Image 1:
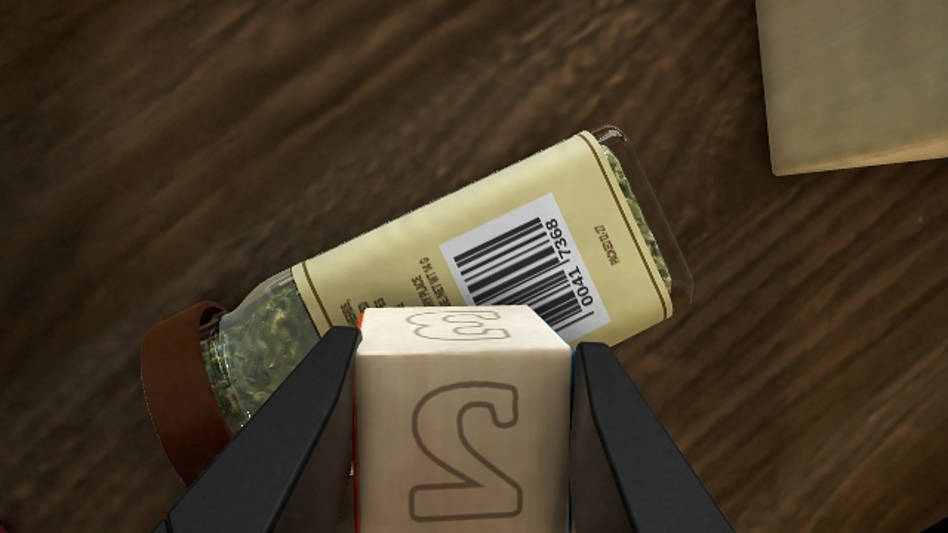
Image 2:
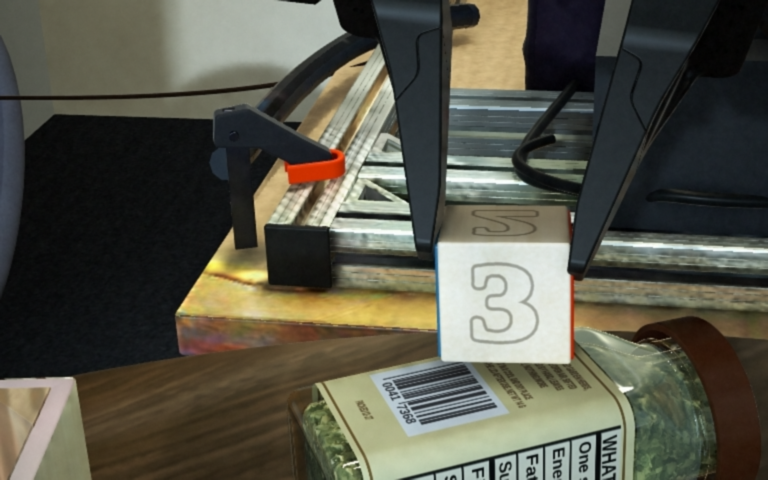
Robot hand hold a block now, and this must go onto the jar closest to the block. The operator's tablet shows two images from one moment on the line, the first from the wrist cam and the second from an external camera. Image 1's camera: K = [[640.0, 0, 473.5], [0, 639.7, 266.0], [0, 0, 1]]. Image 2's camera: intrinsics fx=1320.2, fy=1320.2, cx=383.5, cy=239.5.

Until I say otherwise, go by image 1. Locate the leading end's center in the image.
(448, 384)
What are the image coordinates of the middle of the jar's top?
(450, 309)
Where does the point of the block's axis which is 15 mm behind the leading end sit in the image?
(454, 412)
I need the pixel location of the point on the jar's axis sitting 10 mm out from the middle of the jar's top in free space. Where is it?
(453, 313)
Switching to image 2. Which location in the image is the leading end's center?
(506, 339)
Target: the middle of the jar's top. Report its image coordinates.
(501, 383)
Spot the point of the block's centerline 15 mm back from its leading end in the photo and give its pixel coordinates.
(506, 281)
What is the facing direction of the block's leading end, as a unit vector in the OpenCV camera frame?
[0.03, 0.95, 0.32]
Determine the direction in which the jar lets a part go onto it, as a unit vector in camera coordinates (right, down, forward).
[0.03, 0.90, 0.43]
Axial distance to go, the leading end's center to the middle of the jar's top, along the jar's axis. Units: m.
0.004 m
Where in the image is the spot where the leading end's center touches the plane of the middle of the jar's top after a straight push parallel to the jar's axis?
(506, 354)
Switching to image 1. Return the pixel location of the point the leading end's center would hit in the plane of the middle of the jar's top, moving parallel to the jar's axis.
(447, 379)
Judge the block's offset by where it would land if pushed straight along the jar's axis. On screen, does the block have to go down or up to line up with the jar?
Up
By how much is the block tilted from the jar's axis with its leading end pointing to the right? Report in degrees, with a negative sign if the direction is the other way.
-1
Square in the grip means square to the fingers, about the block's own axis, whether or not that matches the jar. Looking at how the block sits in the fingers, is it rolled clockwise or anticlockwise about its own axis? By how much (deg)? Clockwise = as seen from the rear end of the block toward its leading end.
4° anticlockwise
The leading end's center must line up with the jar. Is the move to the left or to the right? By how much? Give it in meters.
0.001 m right
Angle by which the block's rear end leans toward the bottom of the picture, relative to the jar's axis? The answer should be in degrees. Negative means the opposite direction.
7
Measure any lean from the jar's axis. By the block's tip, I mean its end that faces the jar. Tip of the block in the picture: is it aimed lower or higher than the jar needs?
higher
